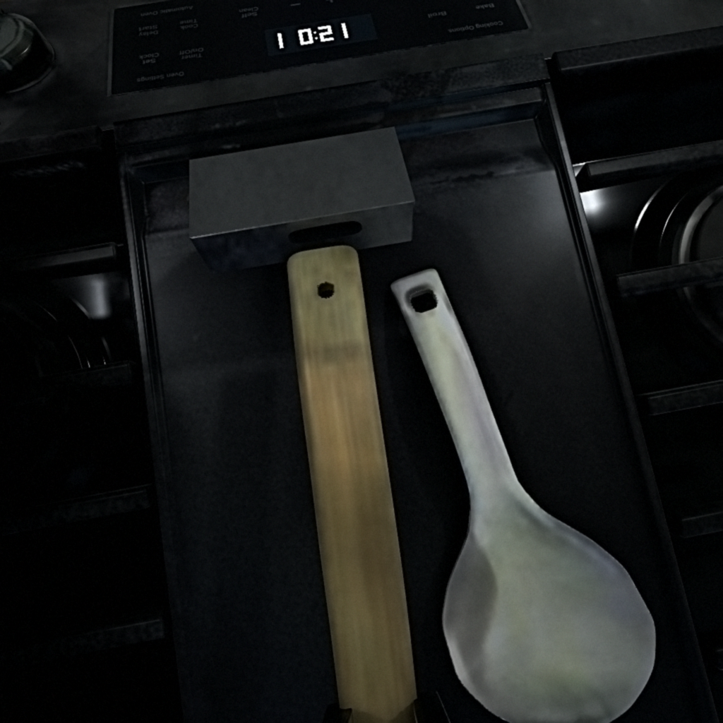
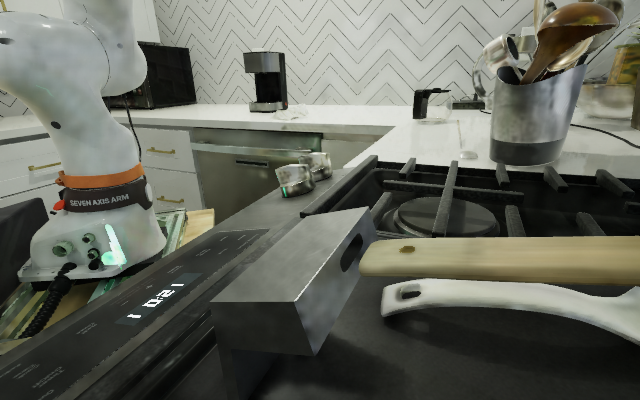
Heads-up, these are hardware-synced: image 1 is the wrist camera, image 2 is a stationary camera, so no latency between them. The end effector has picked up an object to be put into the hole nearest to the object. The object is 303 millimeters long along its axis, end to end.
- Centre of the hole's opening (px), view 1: (325, 232)
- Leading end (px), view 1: (321, 252)
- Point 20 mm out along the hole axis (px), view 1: (332, 276)
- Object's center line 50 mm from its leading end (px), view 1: (339, 378)
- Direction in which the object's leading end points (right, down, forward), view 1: [-0.15, -0.92, 0.35]
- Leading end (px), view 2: (366, 257)
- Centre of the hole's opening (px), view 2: (352, 251)
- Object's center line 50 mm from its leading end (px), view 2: (499, 256)
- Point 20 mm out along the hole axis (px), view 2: (396, 247)
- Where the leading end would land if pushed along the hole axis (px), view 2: (351, 258)
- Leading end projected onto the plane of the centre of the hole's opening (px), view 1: (319, 237)
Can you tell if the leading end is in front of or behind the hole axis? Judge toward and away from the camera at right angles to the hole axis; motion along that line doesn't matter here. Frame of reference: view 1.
Behind
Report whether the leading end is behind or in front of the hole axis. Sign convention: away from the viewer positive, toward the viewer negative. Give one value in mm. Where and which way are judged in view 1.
2.4
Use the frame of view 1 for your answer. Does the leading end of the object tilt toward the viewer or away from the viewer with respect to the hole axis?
Toward
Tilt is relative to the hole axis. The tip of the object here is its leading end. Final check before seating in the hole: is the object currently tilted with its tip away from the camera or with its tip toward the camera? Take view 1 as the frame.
It is tilted with its tip 3.7° toward the camera.
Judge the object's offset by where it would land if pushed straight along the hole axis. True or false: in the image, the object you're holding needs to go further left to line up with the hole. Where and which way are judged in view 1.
False
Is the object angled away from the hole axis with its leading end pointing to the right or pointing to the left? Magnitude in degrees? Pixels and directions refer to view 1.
Right, 0.8°
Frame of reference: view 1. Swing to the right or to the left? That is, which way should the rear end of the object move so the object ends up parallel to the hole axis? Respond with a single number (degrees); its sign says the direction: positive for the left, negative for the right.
-0.8
